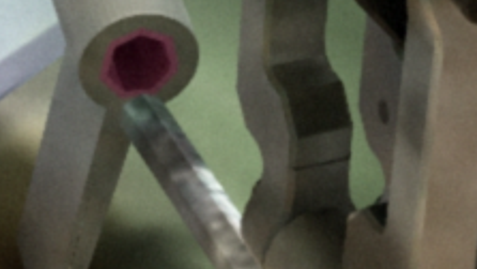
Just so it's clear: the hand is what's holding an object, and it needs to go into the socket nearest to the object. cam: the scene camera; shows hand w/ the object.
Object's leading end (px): [141, 112]
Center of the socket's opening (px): [139, 63]
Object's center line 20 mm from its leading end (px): [196, 205]
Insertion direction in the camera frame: [-0.17, -0.64, 0.75]
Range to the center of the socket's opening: 45.7 cm
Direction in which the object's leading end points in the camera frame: [-0.32, -0.62, 0.72]
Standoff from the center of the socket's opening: 0.50 cm
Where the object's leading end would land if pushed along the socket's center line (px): [133, 90]
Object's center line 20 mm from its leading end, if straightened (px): [174, 207]

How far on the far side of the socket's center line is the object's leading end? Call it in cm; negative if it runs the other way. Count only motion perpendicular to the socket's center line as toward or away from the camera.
0.39

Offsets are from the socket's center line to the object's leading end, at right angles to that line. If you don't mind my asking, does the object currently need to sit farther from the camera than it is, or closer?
closer

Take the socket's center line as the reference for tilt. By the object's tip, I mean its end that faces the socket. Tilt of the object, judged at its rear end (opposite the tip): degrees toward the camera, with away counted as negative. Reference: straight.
-3°

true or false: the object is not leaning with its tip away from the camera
true

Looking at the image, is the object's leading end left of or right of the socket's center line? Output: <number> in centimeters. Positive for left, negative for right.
0.19

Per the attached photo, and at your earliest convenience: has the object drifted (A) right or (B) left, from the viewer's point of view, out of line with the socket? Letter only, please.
B
